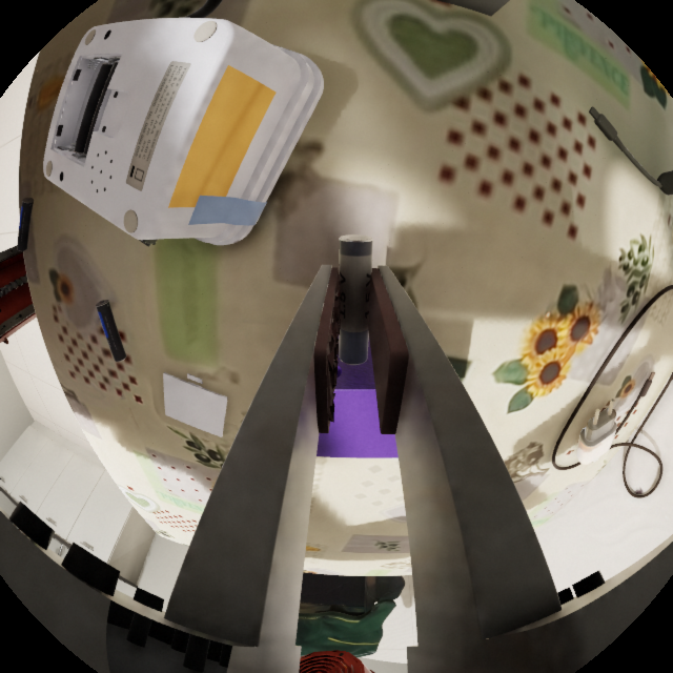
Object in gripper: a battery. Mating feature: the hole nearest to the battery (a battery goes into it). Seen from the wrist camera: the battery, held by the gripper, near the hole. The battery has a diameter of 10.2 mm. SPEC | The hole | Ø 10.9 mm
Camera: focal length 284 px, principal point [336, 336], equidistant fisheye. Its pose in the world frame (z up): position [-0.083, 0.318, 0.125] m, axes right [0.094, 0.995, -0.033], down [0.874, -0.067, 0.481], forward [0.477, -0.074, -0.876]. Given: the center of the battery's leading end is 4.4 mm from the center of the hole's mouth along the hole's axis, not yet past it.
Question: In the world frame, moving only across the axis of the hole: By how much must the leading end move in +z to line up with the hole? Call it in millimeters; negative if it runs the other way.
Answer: 0.0
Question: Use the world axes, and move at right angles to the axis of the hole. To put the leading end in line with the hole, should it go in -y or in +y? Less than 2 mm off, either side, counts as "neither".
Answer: -y
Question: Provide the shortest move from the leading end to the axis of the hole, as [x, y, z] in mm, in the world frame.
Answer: [0.0, -10.0, 0.0]
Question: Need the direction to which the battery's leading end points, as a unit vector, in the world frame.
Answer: [1.00, -0.09, 0.01]
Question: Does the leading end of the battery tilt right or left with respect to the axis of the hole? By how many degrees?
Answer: 5 deg left
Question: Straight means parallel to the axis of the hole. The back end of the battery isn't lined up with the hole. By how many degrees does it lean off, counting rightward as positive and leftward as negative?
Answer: +5°
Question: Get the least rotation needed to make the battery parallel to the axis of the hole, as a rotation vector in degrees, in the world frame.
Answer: [0, 0, 5]
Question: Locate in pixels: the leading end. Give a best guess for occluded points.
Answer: [353, 360]
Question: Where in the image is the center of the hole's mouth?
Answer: [327, 372]
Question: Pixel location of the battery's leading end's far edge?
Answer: [351, 353]
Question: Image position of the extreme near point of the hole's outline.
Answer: [327, 381]
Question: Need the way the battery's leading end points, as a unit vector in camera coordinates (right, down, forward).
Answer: [0.00, 0.88, 0.48]
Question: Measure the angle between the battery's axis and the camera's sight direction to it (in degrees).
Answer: 57
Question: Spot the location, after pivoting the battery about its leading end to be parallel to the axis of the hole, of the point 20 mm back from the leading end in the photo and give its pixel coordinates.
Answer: [349, 310]
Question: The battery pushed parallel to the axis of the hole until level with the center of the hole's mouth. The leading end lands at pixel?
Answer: [354, 370]
